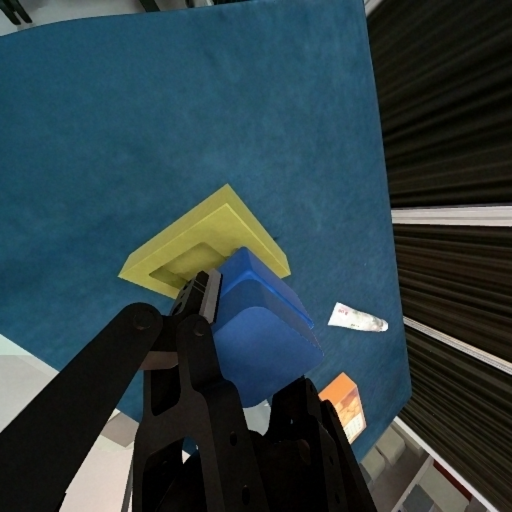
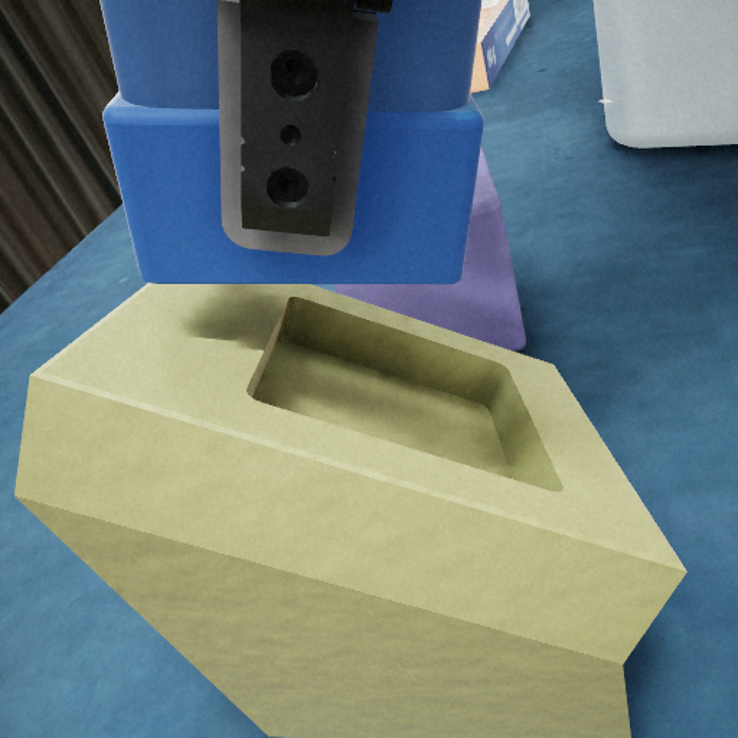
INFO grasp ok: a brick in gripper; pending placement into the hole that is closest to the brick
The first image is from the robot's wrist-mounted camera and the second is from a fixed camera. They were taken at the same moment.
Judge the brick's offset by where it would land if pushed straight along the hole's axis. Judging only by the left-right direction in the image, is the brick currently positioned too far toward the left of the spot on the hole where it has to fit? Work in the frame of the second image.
Yes

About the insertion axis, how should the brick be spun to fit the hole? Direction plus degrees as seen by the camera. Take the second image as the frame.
CW 6.6°

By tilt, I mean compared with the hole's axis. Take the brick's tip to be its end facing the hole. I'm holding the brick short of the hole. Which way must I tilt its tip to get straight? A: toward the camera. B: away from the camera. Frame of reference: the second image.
A

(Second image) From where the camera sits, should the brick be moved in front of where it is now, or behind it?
in front

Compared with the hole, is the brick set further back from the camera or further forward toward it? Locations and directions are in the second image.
Further back

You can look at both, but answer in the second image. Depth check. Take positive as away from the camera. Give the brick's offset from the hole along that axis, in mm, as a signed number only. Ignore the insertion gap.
+10

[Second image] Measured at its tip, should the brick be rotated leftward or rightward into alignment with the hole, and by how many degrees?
Leftward, 14.8°
